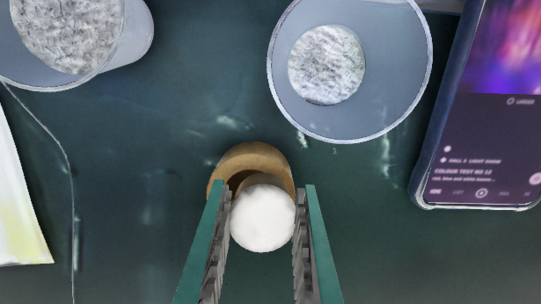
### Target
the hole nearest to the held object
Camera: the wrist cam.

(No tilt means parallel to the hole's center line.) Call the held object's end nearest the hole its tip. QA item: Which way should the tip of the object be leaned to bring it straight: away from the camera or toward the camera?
The tip should be leaned 4° toward the camera.

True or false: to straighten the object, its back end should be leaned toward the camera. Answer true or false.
false

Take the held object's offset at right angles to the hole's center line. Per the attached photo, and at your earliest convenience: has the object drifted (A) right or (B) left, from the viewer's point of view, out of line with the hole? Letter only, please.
A
